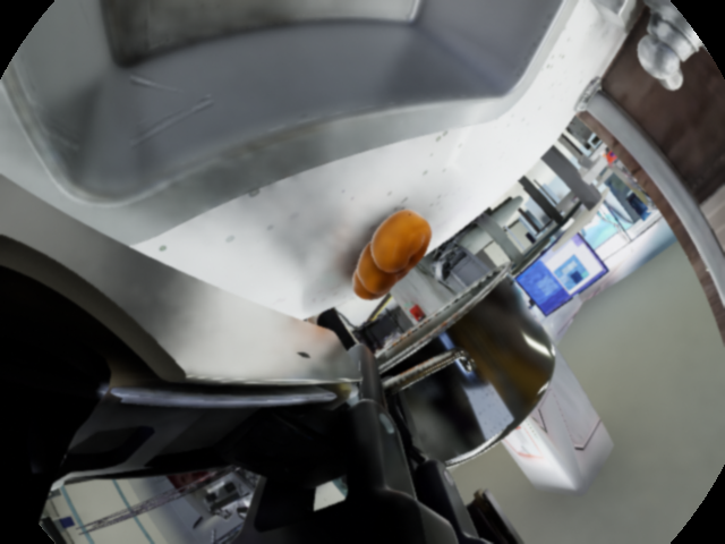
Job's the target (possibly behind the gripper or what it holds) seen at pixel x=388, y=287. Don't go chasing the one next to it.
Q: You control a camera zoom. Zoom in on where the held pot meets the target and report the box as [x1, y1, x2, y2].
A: [250, 190, 570, 510]
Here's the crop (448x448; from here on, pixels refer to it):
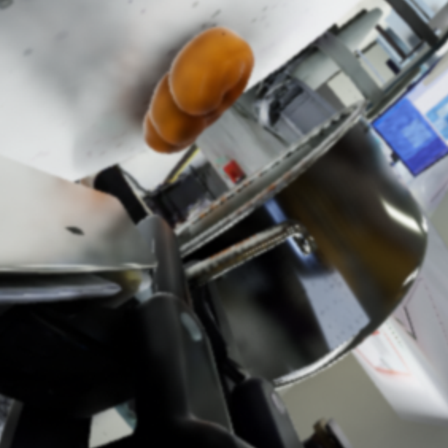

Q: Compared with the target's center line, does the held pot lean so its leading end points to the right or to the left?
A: right

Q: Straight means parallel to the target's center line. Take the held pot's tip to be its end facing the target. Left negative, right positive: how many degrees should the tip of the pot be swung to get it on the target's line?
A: -2°

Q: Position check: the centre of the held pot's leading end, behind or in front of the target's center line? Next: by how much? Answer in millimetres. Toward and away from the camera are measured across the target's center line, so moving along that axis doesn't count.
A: Can't tell exactly from this view: probably between 1 mm in front and 14 mm behind. I'd look again from closer, or from another side.

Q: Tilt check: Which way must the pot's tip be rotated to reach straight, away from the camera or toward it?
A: The tip must be rotated 4° away from the camera.

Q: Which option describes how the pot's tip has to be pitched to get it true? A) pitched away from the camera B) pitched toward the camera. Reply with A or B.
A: A
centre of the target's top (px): x=194, y=135
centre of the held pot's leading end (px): x=234, y=194
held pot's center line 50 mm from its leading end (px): x=299, y=287
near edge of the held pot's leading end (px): x=241, y=207
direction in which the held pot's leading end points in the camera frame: [-0.57, -0.80, 0.22]
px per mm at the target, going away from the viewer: 0.5
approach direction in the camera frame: [-0.58, -0.76, 0.28]
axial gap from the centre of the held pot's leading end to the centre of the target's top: 28 mm
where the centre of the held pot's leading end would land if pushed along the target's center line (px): x=193, y=141
